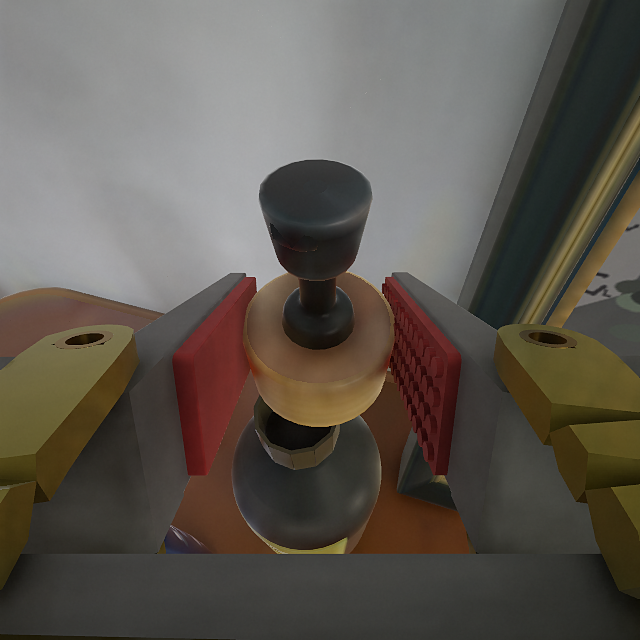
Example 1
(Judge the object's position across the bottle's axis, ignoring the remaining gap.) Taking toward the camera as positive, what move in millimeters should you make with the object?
-3.0 mm

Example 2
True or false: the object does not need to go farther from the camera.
False

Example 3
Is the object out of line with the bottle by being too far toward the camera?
Yes

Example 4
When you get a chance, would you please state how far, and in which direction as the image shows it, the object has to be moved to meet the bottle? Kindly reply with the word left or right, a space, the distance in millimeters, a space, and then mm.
left 9.1 mm

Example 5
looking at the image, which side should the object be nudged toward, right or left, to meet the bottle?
left
